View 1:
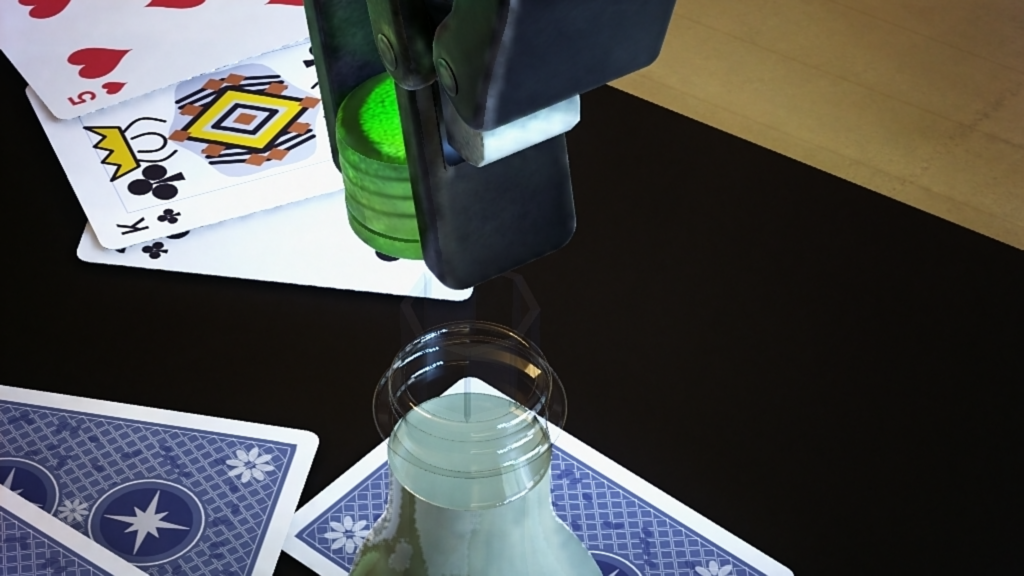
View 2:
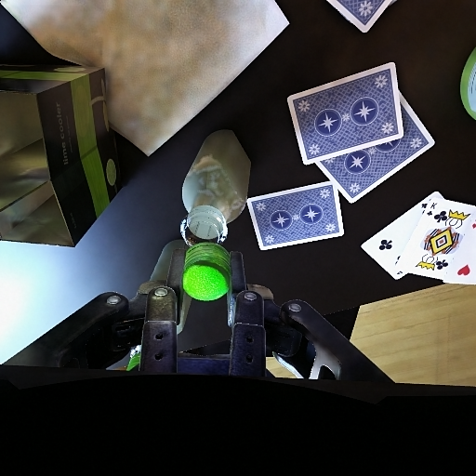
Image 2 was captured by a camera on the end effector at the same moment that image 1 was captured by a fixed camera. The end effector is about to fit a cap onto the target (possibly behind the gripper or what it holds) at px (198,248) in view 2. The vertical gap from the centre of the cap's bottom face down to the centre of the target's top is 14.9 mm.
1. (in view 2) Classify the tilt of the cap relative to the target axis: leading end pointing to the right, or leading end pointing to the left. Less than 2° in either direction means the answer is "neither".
Left
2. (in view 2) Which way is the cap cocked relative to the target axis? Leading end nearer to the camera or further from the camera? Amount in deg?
4° further
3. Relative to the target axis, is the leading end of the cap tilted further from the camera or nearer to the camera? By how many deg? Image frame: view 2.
4° further
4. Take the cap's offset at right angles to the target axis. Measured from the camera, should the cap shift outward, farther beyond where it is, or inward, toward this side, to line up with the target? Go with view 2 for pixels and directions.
Outward
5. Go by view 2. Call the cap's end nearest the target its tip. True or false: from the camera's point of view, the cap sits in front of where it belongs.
True
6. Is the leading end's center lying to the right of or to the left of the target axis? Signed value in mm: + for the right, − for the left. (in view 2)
6.7
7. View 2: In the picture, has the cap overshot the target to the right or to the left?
It has overshot to the right.
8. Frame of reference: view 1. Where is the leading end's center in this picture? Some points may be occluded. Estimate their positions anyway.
(435, 207)
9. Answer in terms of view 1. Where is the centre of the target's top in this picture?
(470, 307)
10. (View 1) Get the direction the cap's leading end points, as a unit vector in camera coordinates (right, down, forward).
[0.10, 0.78, 0.62]
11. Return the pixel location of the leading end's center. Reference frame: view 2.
(207, 262)
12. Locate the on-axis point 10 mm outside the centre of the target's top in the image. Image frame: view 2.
(195, 258)
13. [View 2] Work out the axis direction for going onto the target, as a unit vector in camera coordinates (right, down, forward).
[0.07, -0.53, 0.85]
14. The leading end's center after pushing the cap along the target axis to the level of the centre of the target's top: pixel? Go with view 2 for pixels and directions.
(210, 247)
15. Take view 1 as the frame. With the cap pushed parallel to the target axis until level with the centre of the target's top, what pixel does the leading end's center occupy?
(436, 282)
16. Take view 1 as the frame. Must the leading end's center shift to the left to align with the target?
No
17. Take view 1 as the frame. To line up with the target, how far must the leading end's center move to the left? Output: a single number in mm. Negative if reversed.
-5.0
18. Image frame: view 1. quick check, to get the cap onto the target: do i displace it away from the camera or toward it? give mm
toward the camera, 5.4 mm
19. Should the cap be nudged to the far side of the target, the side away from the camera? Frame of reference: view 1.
No
